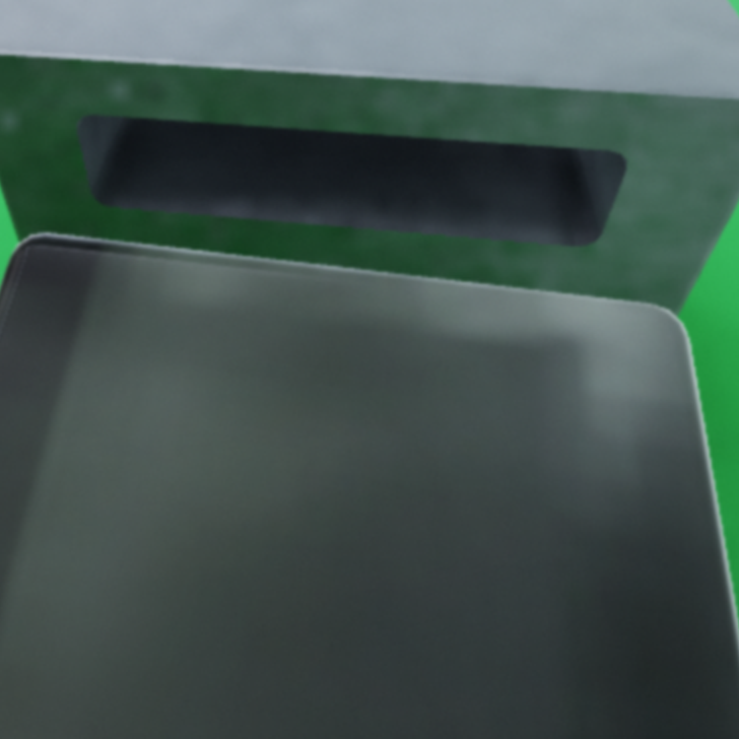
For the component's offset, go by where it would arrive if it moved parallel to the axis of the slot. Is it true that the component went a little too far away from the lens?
No

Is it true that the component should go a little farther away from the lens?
Yes

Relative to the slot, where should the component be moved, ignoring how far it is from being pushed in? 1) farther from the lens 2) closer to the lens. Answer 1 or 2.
1

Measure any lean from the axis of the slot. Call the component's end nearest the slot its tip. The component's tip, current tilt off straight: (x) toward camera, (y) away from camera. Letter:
x

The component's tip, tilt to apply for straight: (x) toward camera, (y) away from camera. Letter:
y

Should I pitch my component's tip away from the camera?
Yes.
